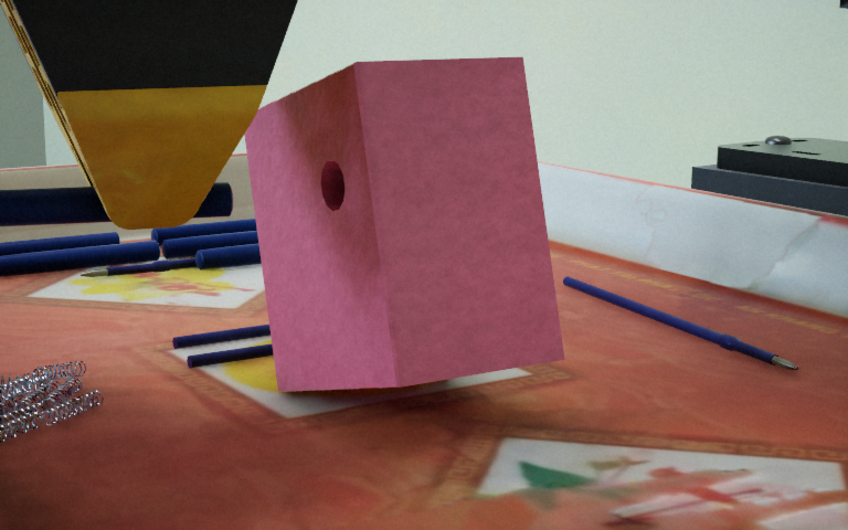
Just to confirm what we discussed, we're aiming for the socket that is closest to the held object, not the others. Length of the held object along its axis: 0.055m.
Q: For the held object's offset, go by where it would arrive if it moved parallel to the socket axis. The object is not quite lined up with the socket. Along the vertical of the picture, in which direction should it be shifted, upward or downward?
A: Upward
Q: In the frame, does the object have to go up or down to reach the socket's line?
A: It has to go up in the frame.
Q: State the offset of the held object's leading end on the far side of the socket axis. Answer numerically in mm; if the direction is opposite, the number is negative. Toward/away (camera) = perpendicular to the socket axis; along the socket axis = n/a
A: +2.8
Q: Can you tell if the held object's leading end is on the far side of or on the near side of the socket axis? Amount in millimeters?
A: 2.8 mm to the far side
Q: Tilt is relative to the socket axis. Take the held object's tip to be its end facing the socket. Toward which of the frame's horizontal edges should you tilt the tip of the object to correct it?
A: Toward the top edge
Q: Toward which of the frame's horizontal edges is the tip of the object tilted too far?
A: Toward the bottom edge
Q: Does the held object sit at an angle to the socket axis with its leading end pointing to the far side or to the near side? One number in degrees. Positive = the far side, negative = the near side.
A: -12
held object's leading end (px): (230, 199)
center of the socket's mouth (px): (332, 185)
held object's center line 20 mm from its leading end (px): (128, 203)
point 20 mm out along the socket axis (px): (242, 192)
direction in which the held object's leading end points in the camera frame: [0.94, -0.06, 0.33]
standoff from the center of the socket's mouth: 21.5 mm
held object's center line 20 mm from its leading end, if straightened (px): (133, 206)
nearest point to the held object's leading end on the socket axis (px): (235, 193)
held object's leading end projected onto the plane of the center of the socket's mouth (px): (326, 191)
